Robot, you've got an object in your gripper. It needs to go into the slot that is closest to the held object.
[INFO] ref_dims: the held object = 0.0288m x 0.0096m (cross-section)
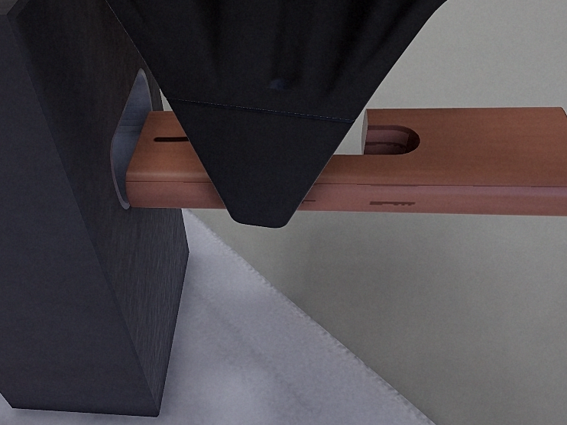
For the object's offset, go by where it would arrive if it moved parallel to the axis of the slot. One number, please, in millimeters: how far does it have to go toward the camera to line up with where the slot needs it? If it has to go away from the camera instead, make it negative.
+2.1 mm

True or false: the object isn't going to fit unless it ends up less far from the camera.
True

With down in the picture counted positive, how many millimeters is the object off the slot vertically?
4.7 mm

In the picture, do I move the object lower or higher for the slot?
Move it higher in the picture.
